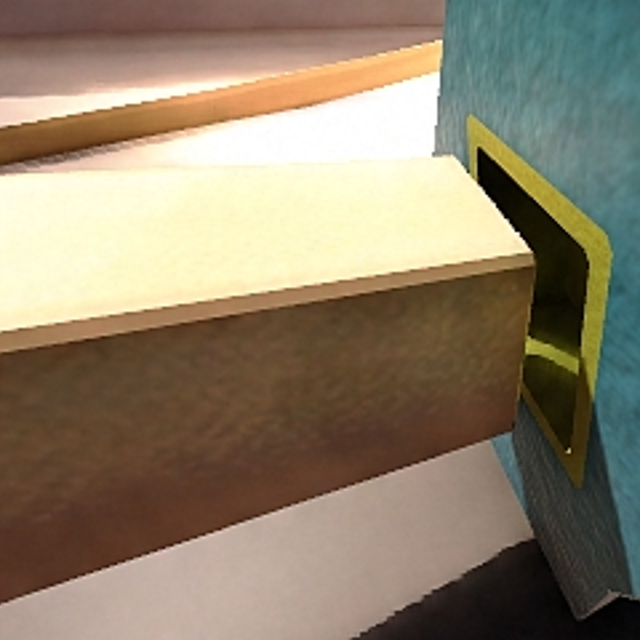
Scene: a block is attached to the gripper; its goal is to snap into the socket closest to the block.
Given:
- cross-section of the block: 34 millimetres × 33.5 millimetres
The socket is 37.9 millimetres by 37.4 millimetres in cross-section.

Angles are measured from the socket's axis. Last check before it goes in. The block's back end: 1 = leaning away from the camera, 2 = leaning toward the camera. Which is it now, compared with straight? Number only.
2
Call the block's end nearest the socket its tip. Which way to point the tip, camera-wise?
Toward the camera.
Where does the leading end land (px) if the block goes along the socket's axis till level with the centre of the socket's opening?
[510, 283]
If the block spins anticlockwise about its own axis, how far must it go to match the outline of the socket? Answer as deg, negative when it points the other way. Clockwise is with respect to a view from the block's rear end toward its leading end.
+1
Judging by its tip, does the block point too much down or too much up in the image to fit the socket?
down
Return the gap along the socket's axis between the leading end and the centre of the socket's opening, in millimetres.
4
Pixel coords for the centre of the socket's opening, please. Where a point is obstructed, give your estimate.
[521, 295]
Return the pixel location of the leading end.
[485, 289]
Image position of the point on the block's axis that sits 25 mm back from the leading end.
[316, 320]
